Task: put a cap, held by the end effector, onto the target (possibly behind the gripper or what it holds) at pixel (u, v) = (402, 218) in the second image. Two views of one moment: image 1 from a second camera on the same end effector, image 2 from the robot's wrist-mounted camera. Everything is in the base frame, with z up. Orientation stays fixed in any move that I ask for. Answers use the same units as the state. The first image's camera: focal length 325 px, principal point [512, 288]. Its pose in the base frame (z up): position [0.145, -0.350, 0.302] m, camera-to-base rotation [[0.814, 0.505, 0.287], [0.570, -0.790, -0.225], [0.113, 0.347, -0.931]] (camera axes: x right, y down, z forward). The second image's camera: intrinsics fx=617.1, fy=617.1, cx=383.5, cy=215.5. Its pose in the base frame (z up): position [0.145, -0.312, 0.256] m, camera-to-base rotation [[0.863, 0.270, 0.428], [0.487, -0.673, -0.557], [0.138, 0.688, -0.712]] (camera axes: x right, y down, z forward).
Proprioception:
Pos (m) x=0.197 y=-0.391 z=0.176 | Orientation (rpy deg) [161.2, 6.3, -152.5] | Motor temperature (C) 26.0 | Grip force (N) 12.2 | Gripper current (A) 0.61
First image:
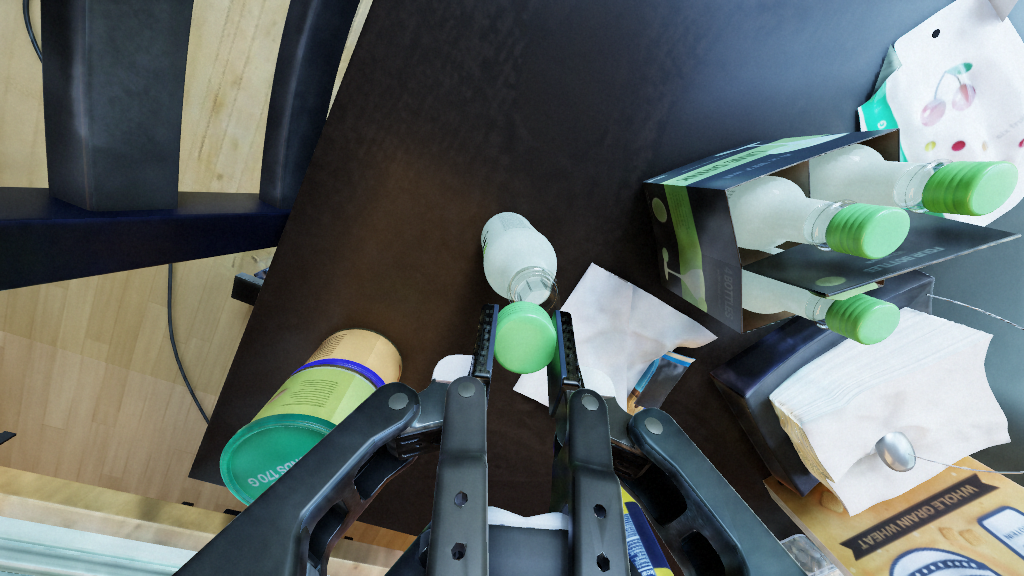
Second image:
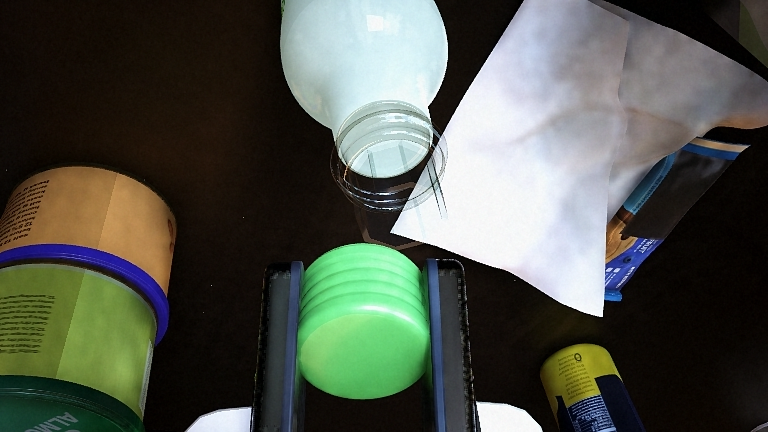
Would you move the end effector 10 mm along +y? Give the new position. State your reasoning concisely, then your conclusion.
Now at x=0.197 y=-0.391 z=0.176
Move by x=0.000 y=0.010 z=0.000
x: 0.197 + 0.000 = 0.197
y: -0.391 + 0.010 = -0.381
z: 0.176 + 0.000 = 0.176
=> x=0.197 y=-0.381 z=0.176
